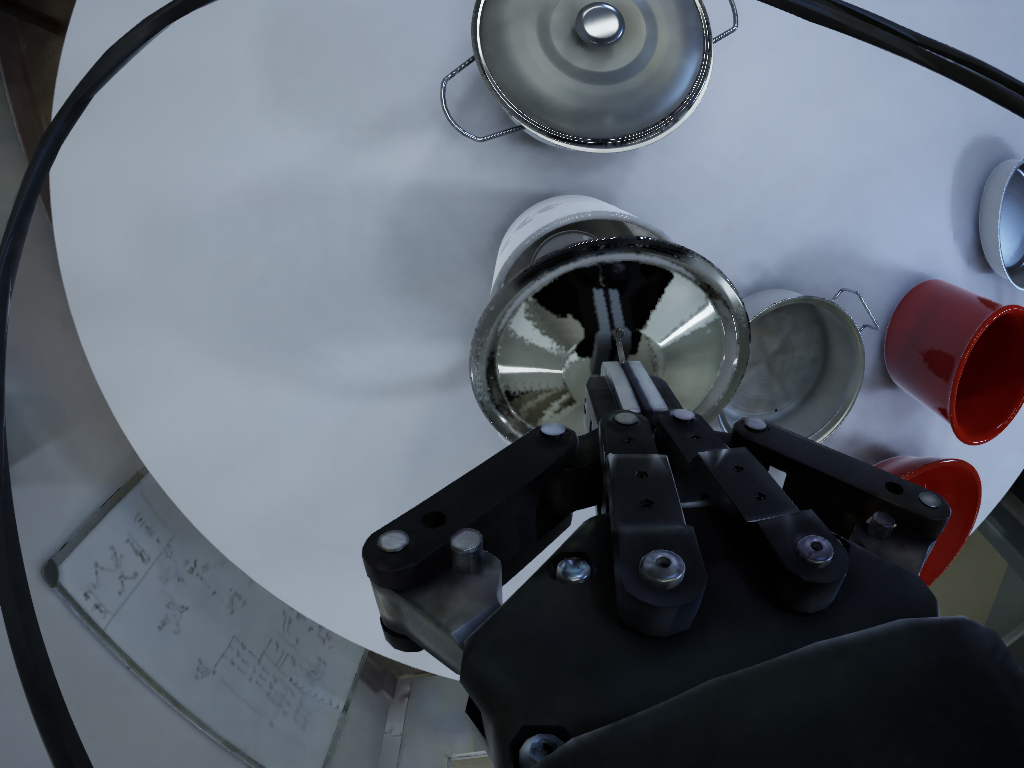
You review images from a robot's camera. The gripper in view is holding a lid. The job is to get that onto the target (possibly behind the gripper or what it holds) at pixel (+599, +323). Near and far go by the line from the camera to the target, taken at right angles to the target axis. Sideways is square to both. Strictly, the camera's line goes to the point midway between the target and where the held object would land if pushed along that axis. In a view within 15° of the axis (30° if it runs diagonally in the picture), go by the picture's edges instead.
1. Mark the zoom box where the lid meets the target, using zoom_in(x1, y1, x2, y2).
zoom_in(380, 80, 840, 540)
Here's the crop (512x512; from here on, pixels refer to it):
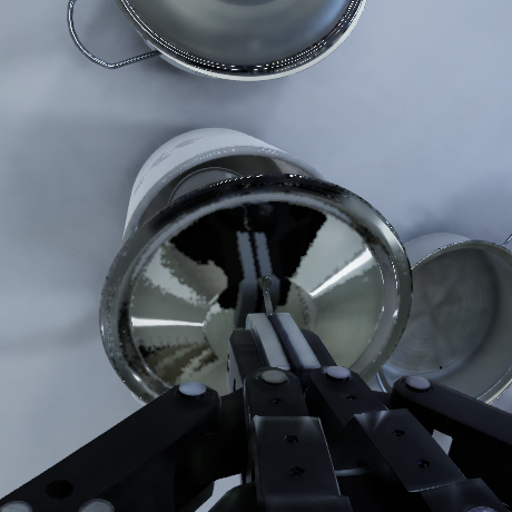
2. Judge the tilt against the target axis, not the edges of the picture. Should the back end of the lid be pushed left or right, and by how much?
Right, 6.5°
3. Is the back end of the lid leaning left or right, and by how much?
Left, 6.5°
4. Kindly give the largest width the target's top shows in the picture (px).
245 px
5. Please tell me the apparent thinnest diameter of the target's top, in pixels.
232 px
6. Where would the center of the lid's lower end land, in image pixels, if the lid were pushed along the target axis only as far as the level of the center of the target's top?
(253, 304)
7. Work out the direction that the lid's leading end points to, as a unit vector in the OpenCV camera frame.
[0.00, -0.64, 0.77]
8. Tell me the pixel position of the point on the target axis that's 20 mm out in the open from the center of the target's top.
(254, 292)
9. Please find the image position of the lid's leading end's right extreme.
(385, 268)
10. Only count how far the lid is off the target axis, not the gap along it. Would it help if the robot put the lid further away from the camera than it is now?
No
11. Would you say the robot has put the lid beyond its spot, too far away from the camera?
Yes
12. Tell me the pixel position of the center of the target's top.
(244, 271)
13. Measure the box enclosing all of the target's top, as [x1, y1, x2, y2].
[119, 146, 362, 381]
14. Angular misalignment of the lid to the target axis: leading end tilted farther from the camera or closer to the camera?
Closer
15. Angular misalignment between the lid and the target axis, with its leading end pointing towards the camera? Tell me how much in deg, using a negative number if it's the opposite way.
13.8
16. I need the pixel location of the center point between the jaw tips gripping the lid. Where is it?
(263, 342)
